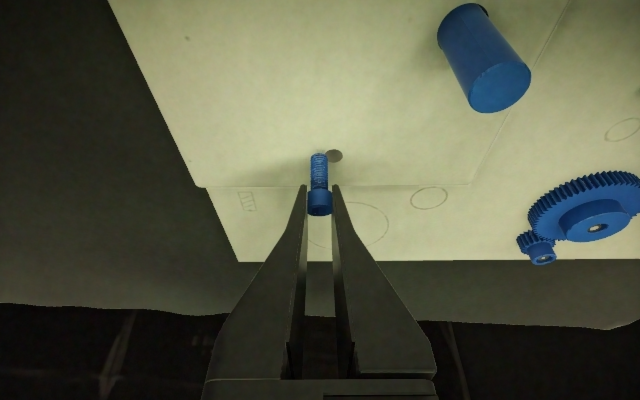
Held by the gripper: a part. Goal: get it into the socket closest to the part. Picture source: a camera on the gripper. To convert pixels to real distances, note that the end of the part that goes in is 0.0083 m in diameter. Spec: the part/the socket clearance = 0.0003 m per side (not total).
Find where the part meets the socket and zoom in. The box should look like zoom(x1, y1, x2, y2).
zoom(280, 130, 380, 230)
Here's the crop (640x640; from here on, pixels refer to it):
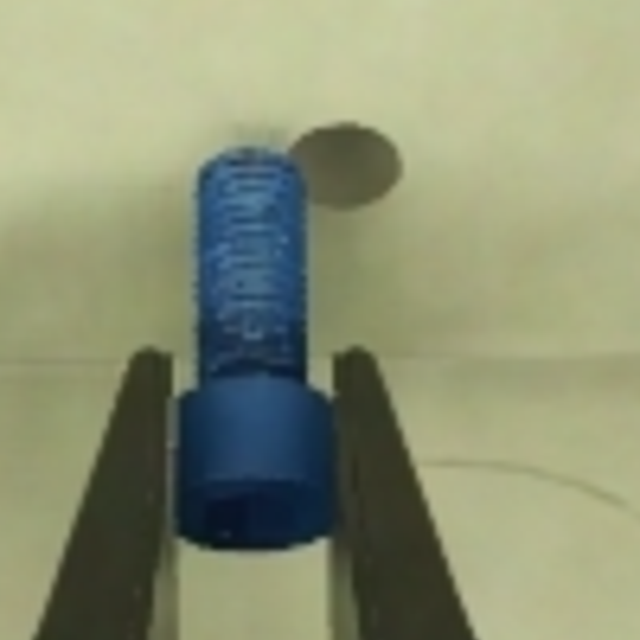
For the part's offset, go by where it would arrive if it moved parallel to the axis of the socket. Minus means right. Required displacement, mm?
-7.1 mm
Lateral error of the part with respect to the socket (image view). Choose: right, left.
Left
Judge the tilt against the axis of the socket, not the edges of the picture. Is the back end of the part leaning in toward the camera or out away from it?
away
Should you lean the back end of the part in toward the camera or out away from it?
toward
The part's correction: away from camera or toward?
Away from the camera.
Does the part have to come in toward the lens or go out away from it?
out
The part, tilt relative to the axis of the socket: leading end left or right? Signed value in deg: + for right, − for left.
0
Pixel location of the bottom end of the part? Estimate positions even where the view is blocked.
(250, 179)
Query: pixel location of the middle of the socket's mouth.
(342, 169)
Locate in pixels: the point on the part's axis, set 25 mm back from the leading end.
(255, 473)
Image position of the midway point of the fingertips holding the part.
(261, 410)
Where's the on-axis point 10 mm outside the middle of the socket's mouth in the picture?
(346, 263)
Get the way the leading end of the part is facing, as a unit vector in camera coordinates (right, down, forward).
[-0.02, -0.89, 0.46]
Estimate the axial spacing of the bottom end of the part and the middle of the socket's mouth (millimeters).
2.2 mm
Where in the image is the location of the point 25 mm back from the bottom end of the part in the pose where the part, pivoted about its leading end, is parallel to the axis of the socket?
(250, 434)
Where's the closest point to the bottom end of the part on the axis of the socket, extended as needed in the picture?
(343, 189)
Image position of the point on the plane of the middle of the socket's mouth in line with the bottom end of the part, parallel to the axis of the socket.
(250, 159)
